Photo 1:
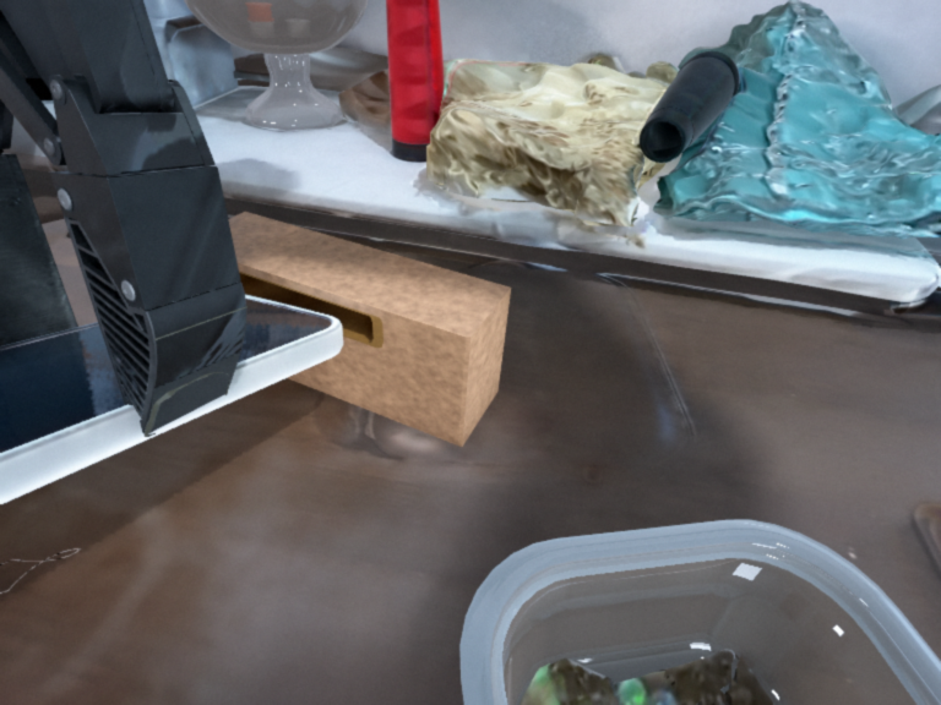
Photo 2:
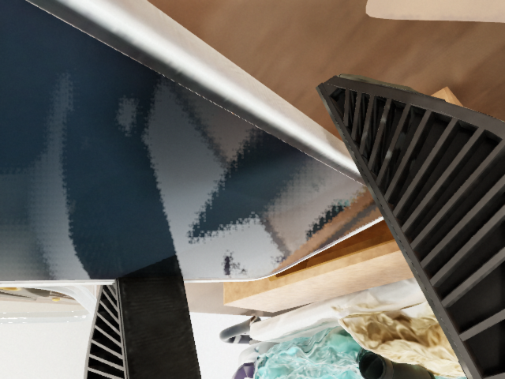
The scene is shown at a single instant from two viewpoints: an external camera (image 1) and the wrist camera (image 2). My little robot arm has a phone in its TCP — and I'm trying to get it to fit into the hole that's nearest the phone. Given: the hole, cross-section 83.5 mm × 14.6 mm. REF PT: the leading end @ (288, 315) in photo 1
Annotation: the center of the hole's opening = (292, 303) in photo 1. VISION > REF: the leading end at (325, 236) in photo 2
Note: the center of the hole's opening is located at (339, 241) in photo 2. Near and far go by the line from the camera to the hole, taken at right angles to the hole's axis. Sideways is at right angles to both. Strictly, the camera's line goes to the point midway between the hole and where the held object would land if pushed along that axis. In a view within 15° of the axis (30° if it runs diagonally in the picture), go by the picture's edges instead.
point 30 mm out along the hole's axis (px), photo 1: (241, 339)
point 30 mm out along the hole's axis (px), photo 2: (296, 224)

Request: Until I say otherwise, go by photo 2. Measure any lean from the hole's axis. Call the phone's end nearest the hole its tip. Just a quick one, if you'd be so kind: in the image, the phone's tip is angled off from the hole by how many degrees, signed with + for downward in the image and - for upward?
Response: -5°

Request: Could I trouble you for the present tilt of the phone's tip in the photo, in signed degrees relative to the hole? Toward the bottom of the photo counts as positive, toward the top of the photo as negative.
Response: -5°
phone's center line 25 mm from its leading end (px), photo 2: (298, 231)

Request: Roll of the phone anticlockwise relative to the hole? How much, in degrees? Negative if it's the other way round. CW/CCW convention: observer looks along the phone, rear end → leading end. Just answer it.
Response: 9

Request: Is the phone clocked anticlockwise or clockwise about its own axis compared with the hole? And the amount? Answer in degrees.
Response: 9° anticlockwise
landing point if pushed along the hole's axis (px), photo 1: (298, 308)

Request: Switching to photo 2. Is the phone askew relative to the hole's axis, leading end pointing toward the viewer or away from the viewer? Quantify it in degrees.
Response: 14° away

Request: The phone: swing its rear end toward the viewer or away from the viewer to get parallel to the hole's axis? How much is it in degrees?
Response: 14° away
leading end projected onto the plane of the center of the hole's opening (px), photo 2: (333, 239)
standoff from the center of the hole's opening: 6.1 mm

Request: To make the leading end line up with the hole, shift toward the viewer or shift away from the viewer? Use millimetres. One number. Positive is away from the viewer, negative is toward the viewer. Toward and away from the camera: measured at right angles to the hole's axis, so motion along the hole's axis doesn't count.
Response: -3.3

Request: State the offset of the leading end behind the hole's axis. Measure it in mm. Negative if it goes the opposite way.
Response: 3.3
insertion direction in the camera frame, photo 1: [0.42, -0.54, 0.73]
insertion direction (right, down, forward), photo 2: [0.73, 0.31, 0.60]
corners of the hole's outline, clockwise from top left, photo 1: (215, 265), (372, 316), (373, 345), (223, 292)
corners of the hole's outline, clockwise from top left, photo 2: (273, 251), (423, 191), (435, 225), (275, 278)

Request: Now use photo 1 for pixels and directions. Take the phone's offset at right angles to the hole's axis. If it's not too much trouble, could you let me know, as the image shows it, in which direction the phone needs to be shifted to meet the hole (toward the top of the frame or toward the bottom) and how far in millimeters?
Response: Toward the top of the frame, 3.2 mm
